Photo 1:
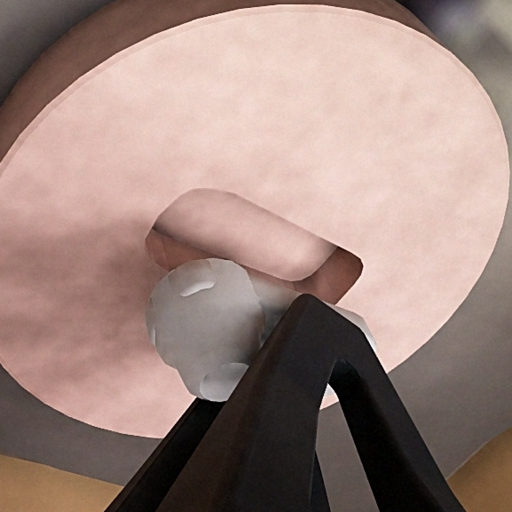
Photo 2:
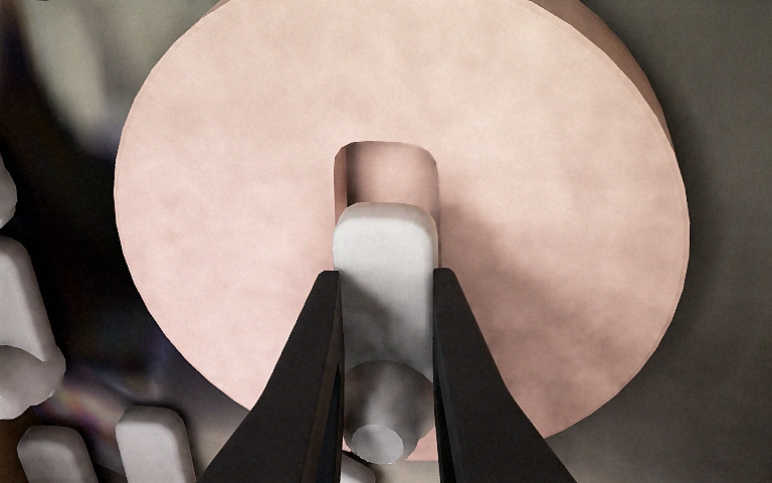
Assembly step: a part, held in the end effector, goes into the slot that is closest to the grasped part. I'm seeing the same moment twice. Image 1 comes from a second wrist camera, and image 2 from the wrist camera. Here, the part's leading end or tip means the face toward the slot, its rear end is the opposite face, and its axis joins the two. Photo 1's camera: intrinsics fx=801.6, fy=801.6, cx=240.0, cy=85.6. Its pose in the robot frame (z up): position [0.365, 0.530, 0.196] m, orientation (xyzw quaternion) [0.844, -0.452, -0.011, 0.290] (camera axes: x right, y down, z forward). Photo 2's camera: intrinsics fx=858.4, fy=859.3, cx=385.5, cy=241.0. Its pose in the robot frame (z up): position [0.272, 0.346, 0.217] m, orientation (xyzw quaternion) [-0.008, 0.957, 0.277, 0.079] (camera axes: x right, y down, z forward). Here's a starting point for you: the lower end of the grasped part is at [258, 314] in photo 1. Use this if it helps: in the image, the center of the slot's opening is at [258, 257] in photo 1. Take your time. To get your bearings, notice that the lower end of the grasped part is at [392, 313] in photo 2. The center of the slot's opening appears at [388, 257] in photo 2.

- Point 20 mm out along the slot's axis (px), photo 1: [288, 333]
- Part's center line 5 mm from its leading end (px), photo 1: [266, 334]
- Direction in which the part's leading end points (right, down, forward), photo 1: [-0.27, -0.51, 0.81]
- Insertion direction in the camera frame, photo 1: [-0.24, -0.50, 0.83]
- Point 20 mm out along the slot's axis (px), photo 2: [370, 320]
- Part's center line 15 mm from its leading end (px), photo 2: [378, 365]
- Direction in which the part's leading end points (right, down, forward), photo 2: [0.16, -0.50, 0.85]
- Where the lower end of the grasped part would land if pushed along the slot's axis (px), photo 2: [402, 270]
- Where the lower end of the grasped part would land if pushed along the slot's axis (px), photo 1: [240, 262]

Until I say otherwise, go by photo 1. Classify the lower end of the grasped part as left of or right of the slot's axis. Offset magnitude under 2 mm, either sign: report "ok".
Left

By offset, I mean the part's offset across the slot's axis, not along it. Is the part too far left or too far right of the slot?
left

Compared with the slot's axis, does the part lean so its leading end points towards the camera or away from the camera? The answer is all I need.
Towards

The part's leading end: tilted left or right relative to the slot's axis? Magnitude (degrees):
Left, 1 degree

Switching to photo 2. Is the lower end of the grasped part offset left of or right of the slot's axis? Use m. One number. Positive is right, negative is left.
0.0033

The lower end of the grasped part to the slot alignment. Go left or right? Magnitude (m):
Left, 0.0033 m
